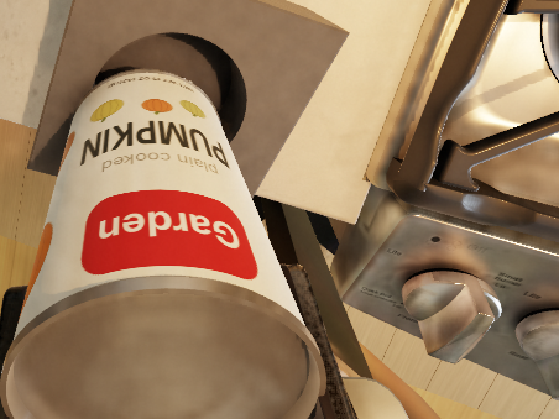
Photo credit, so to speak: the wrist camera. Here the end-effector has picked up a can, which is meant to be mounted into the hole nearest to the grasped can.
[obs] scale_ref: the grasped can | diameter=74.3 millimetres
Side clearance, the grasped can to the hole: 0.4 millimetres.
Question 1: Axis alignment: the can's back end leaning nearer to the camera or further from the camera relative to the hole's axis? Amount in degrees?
0°

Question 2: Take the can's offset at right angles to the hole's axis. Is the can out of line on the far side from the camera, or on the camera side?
On the far side from the camera, 14 mm.

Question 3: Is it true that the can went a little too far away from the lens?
Yes

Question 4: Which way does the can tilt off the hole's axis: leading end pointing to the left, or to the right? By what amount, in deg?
0°
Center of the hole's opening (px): [168, 108]
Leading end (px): [145, 138]
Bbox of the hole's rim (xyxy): [89, 32, 246, 171]
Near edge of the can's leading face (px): [134, 69]
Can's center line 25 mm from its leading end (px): [147, 169]
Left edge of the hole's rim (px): [91, 117]
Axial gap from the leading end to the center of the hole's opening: 3 mm
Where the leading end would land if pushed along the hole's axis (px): [144, 135]
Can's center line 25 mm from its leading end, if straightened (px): [147, 170]
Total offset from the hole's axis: 19 mm
